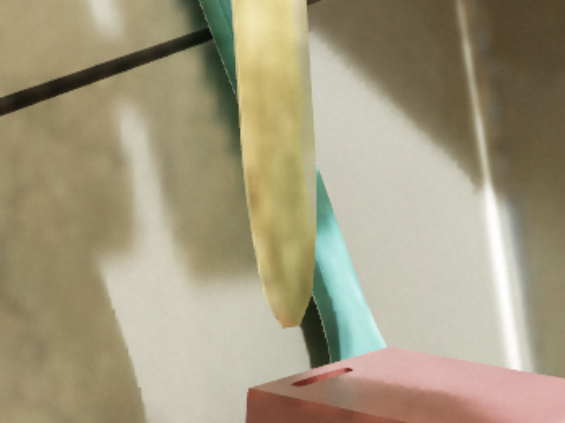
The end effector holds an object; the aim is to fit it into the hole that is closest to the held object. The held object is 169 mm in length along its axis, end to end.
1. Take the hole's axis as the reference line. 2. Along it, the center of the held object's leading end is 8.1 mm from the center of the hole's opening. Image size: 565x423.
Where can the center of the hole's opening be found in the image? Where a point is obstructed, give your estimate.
[323, 376]
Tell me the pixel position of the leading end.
[290, 327]
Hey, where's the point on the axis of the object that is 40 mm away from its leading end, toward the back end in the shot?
[275, 37]
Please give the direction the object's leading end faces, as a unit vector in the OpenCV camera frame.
[0.05, 1.00, 0.05]
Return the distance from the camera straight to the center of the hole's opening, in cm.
17.5 cm
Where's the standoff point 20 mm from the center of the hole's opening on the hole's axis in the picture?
[332, 240]
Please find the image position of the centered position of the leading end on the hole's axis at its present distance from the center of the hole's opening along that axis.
[326, 322]
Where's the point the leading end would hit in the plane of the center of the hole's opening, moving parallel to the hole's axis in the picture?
[287, 383]
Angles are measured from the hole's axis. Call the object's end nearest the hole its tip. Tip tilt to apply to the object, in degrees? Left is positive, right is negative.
+7°
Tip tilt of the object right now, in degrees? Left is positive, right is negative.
-7°
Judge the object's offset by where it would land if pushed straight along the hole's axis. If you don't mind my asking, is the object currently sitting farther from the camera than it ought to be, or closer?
closer
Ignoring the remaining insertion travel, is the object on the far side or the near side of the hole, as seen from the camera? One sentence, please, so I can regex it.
It is on the near side.
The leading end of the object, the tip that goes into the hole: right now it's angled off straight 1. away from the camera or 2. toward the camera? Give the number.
2
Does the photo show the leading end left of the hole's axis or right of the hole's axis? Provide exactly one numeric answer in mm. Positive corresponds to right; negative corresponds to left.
-5.0
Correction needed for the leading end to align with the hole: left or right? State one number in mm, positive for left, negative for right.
-5.0
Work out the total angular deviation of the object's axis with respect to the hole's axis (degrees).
10°
